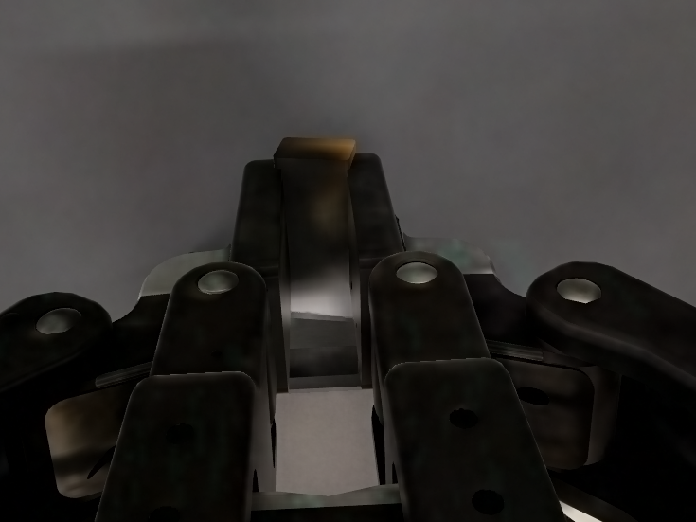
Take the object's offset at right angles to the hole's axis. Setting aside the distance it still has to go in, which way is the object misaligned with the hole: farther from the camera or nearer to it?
Farther

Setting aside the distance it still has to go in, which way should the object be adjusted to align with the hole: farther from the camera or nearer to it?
Nearer

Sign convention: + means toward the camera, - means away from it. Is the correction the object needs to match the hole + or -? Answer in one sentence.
The correction is +.

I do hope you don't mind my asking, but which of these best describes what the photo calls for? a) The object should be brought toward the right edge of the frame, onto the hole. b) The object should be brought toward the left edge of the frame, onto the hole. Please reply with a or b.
b

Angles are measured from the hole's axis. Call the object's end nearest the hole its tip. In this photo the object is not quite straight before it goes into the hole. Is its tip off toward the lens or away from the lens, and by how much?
Away from the lens, 11°

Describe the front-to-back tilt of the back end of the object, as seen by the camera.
Leaning toward the camera

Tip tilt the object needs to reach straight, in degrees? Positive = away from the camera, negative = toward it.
-11°

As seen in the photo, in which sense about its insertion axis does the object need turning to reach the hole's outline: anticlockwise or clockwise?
anticlockwise
